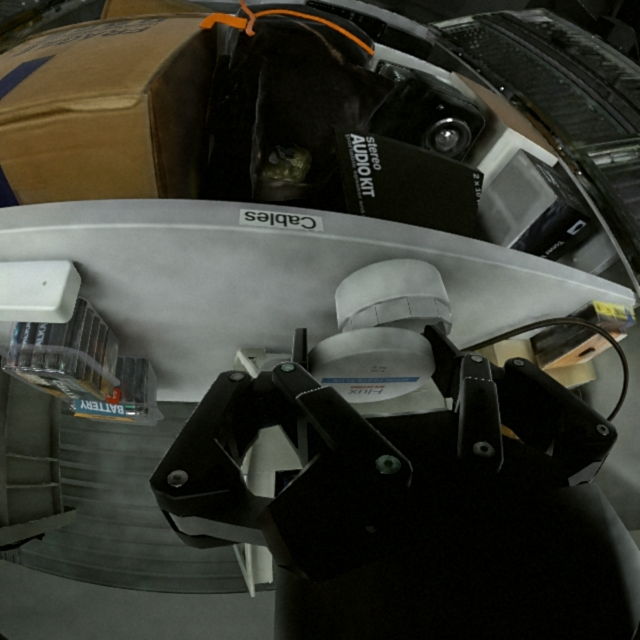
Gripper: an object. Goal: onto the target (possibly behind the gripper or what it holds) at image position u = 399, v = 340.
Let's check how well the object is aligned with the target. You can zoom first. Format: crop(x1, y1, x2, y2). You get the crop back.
crop(220, 220, 490, 490)
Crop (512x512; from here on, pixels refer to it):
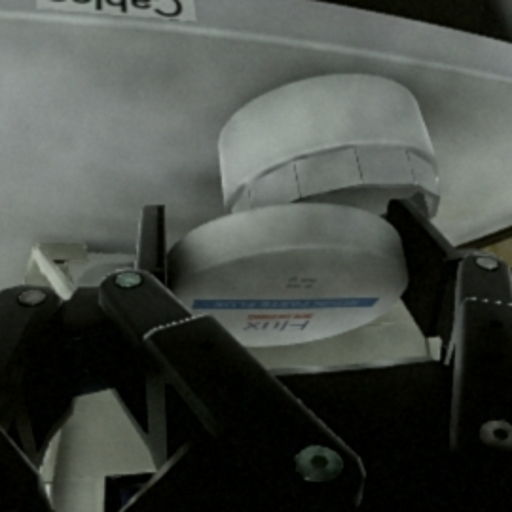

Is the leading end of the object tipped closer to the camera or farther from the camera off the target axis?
farther

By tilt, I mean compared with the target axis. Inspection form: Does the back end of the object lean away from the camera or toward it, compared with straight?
The back end leans 9° toward the camera.

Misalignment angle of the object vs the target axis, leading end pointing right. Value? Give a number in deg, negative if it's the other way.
1

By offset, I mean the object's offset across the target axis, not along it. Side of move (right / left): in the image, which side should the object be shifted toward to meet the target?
Right

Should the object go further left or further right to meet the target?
right
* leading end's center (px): [281, 263]
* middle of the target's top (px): [340, 228]
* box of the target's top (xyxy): [238, 183, 440, 262]
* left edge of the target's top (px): [239, 247]
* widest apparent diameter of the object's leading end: 240 px
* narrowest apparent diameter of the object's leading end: 106 px
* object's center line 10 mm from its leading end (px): [286, 298]
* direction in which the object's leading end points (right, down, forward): [-0.04, -0.83, 0.55]
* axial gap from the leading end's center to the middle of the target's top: 7.8 mm
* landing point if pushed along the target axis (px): [277, 236]
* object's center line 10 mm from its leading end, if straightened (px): [287, 300]
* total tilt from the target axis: 9°
